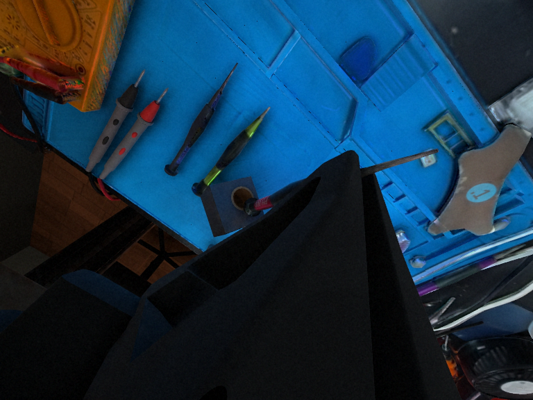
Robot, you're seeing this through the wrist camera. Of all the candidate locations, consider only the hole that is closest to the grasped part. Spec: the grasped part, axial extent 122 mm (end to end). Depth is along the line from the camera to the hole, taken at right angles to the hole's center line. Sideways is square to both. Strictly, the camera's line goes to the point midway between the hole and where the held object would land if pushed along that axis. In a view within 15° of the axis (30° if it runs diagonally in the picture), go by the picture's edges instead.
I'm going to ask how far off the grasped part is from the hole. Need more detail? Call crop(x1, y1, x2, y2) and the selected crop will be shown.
crop(210, 160, 310, 260)
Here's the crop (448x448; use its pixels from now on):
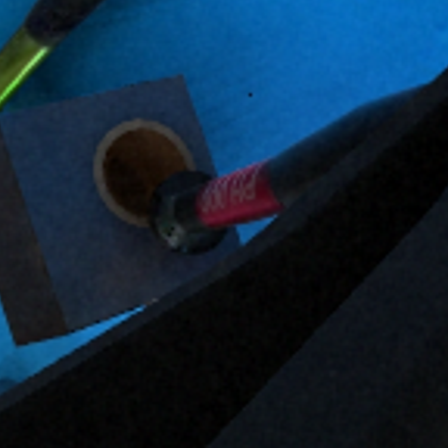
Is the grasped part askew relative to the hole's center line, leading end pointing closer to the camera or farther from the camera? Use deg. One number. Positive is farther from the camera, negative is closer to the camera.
5
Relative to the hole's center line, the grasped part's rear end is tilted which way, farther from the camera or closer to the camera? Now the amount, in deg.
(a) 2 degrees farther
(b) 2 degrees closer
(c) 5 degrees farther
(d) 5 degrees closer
d
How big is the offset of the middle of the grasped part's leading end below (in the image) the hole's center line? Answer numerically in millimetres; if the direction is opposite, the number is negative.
10
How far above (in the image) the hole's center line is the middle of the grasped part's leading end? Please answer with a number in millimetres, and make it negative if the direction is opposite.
-10
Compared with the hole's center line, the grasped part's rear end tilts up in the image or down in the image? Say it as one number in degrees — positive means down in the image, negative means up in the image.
3
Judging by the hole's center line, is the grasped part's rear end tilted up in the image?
no
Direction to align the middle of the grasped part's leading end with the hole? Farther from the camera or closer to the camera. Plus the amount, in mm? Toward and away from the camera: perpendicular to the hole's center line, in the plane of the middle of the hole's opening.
closer, 1 mm
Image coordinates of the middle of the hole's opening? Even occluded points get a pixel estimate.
(147, 172)
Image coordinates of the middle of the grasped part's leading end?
(183, 214)
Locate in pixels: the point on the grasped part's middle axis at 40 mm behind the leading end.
(290, 182)
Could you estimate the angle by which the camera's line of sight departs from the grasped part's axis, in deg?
22 degrees
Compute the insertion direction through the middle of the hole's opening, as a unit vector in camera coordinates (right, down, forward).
[-0.47, 0.22, 0.85]
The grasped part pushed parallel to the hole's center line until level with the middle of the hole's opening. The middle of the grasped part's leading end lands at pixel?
(175, 218)
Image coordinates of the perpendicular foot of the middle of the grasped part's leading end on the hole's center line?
(154, 168)
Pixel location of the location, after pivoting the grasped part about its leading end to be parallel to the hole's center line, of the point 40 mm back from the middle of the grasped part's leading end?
(300, 160)
